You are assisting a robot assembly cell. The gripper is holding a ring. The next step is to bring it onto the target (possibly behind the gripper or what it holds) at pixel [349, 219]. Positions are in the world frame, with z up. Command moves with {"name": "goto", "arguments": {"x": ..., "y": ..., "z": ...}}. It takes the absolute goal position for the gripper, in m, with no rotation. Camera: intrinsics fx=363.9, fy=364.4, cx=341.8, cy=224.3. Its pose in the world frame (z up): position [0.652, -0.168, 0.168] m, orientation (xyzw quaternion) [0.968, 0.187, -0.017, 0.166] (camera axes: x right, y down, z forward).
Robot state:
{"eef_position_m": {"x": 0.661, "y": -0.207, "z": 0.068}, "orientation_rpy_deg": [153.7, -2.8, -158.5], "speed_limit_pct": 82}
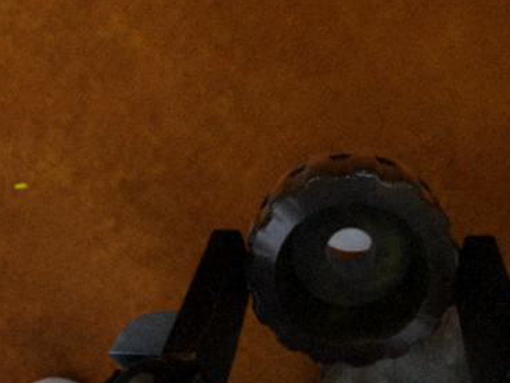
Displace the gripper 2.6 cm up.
{"name": "goto", "arguments": {"x": 0.661, "y": -0.207, "z": 0.094}}

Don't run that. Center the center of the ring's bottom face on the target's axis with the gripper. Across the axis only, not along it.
{"name": "goto", "arguments": {"x": 0.659, "y": -0.204, "z": 0.068}}
